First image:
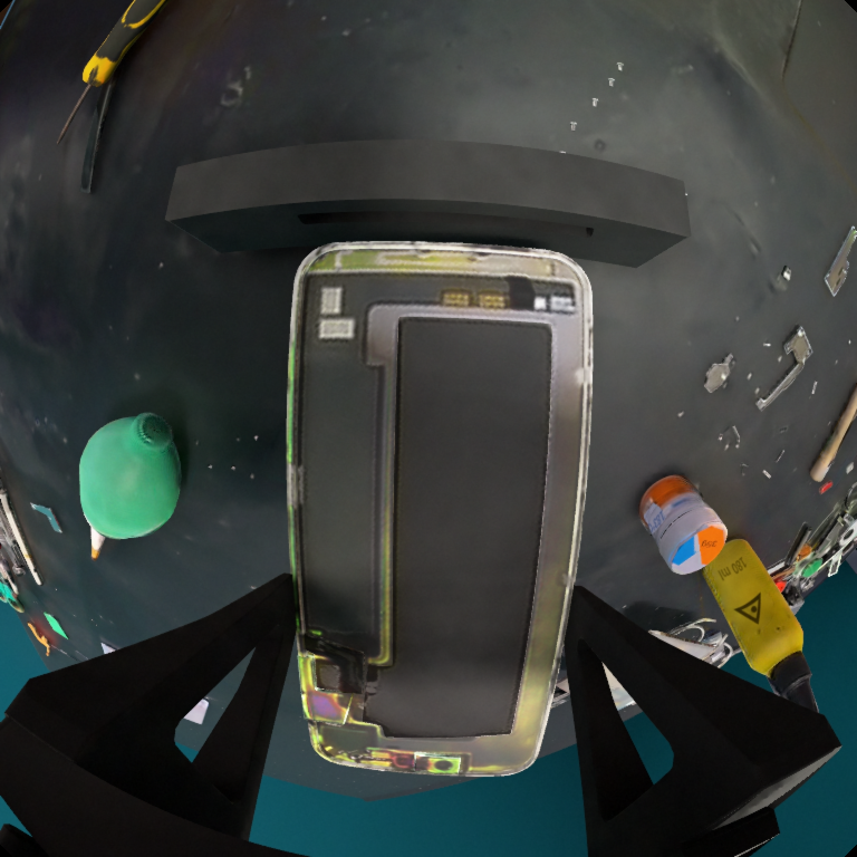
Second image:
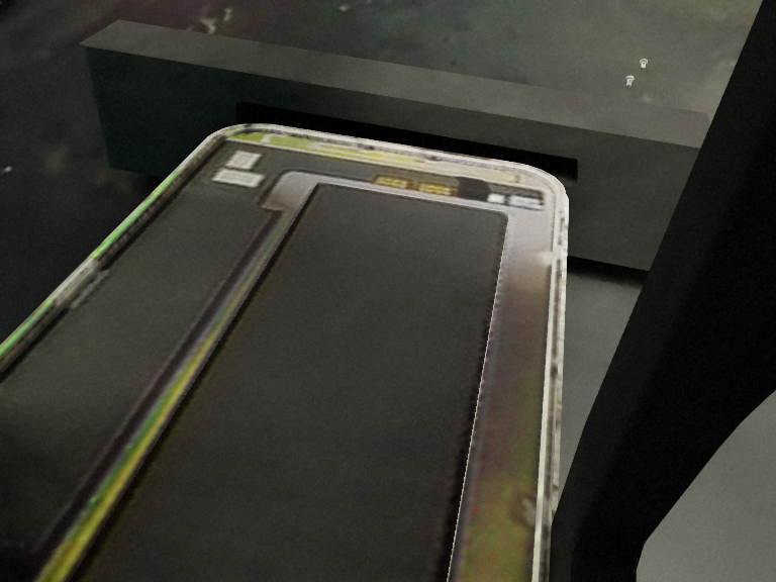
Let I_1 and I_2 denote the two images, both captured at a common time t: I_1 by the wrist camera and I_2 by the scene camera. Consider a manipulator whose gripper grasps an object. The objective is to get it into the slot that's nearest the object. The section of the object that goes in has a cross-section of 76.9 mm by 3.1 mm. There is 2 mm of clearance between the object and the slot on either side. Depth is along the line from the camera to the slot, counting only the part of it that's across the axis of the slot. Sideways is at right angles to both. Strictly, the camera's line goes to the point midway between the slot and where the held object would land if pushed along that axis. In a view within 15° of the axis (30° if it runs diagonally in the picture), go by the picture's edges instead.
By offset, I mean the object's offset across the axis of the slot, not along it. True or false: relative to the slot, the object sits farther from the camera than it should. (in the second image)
False

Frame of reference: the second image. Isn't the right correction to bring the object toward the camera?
No

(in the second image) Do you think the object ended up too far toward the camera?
Yes
